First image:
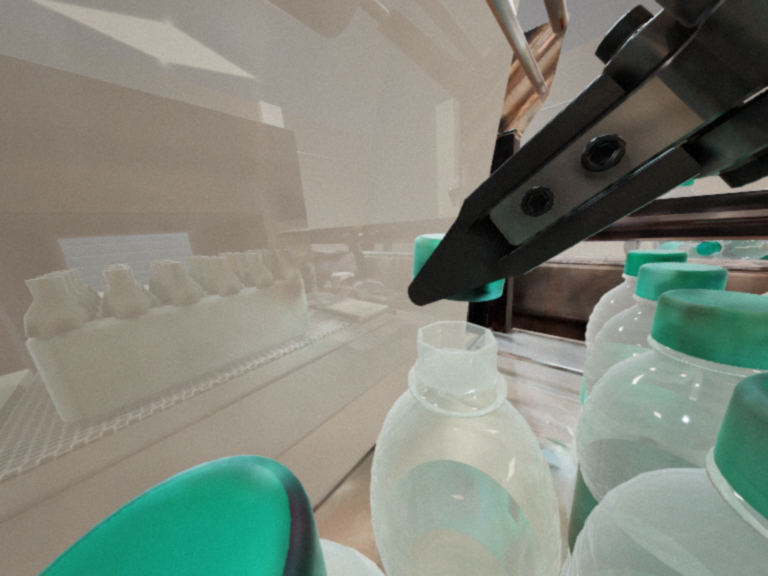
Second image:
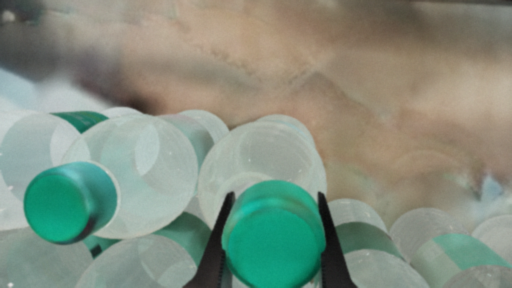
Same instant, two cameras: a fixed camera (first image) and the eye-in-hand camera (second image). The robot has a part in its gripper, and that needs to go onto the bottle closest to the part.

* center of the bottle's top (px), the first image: (454, 335)
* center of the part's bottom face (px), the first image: (454, 287)
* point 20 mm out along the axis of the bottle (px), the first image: (454, 274)
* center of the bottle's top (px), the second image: (246, 222)
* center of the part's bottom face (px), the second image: (275, 223)
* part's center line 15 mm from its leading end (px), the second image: (273, 245)
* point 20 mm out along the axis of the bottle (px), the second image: (238, 241)
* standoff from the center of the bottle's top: 12.9 mm
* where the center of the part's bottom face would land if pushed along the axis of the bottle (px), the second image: (277, 212)
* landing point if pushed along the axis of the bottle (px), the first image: (455, 320)
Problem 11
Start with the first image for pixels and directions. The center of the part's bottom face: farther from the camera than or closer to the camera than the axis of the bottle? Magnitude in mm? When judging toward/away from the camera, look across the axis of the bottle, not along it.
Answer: farther, 12.2 mm
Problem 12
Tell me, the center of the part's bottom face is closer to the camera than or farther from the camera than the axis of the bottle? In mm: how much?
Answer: farther, 12.2 mm
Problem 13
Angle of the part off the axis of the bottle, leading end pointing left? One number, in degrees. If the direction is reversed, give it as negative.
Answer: 7
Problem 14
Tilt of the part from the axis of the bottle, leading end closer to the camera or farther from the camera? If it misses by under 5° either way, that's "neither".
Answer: neither
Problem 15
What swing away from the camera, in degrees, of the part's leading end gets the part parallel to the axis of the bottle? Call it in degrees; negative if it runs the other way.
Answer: -2
